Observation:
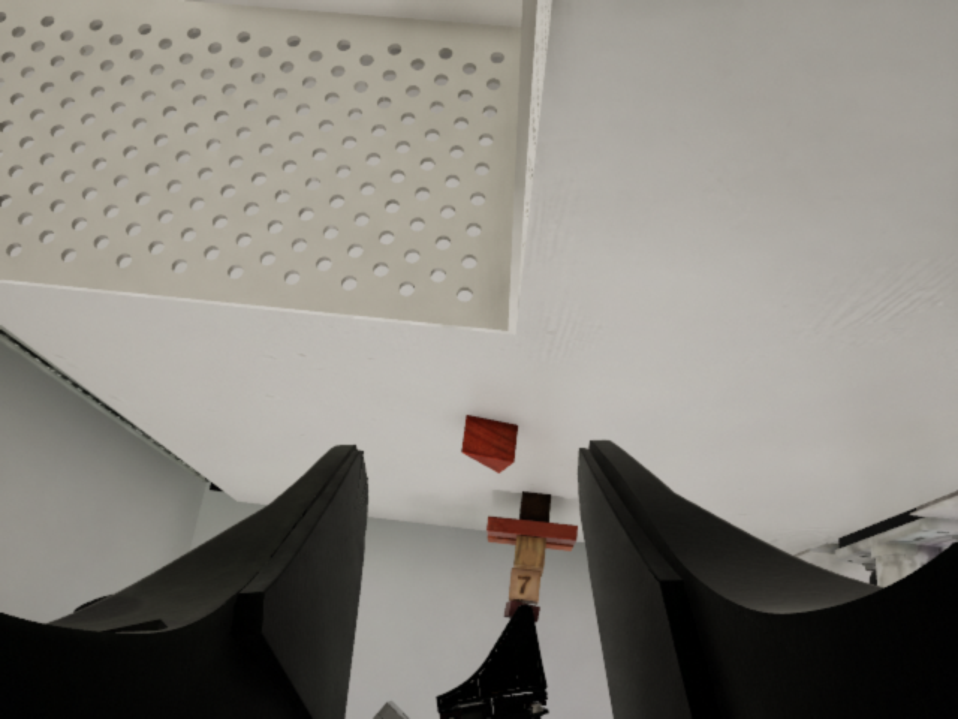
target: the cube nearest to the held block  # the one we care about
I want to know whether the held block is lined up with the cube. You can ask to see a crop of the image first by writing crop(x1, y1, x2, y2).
crop(430, 510, 580, 660)
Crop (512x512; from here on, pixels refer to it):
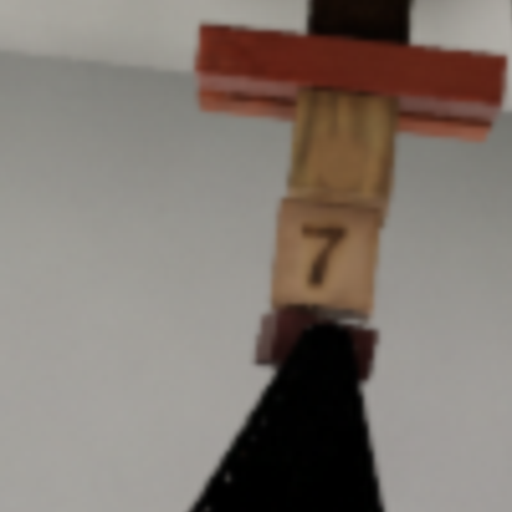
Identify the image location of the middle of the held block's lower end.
[319, 321]
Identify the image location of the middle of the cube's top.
[320, 312]
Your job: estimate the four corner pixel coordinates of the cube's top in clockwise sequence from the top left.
[269, 301], [373, 313], [370, 323], [270, 311]
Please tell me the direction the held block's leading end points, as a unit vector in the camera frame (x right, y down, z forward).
[0.20, -0.91, 0.36]
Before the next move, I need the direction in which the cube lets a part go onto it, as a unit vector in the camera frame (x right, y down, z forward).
[0.12, -0.92, 0.37]
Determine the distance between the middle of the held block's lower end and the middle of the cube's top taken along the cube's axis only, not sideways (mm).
2.4 mm
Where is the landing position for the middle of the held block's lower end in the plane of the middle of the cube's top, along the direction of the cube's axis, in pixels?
[320, 313]
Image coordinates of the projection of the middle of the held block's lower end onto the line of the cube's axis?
[319, 321]
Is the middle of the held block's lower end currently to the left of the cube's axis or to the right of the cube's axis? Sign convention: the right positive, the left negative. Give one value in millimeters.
0.0
